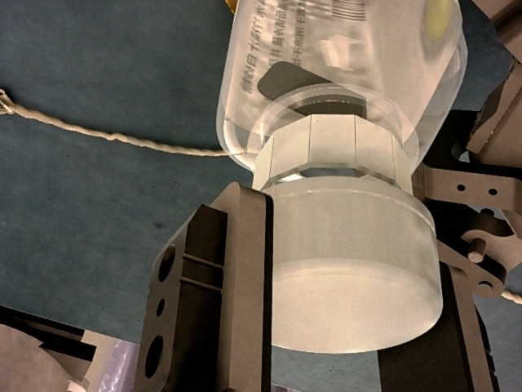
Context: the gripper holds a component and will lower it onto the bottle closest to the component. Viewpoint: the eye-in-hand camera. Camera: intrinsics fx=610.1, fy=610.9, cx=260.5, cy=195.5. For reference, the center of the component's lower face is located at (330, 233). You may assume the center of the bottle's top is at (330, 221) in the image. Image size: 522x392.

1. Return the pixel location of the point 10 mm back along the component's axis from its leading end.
(331, 278)

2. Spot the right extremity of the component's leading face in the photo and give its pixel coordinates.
(433, 233)

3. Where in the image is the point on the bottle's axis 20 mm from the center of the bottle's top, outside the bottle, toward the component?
(328, 300)

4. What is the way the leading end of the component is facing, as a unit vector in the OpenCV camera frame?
[0.05, -0.83, 0.55]

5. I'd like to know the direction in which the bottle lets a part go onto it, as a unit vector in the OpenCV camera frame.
[0.10, -0.72, 0.68]

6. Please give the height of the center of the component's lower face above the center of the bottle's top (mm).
6

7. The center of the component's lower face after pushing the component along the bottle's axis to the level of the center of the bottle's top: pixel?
(330, 210)

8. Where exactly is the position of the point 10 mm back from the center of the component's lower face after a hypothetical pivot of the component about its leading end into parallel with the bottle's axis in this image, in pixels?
(329, 274)

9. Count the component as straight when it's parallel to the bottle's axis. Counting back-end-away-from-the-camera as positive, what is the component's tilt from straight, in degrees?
10 degrees

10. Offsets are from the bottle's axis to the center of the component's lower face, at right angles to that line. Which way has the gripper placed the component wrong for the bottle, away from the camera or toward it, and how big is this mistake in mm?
Toward the camera, 3 mm.

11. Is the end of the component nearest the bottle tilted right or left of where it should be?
left

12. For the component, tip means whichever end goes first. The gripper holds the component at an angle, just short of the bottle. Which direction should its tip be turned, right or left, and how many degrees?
Right, 2 degrees
